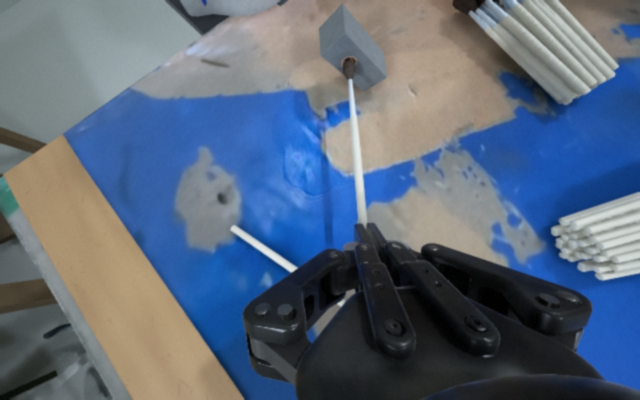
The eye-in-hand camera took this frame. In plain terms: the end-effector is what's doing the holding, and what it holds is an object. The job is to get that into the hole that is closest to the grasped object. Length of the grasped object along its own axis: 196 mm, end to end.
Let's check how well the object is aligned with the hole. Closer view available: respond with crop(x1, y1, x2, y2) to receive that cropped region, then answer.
crop(290, 20, 390, 120)
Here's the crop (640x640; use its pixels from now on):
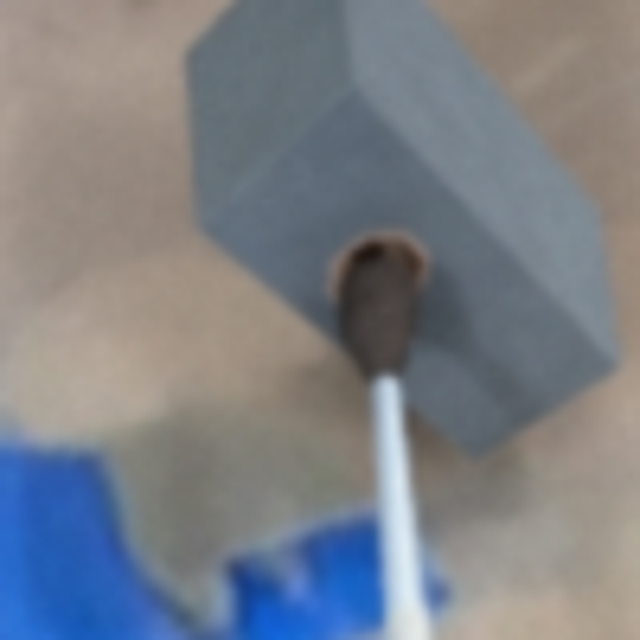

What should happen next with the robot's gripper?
Move the object 4 mm to the far side. Then slide it straight in.
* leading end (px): (374, 270)
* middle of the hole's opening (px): (378, 276)
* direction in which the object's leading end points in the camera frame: [-0.05, -0.98, 0.21]
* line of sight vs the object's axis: 45 degrees
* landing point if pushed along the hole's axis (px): (373, 257)
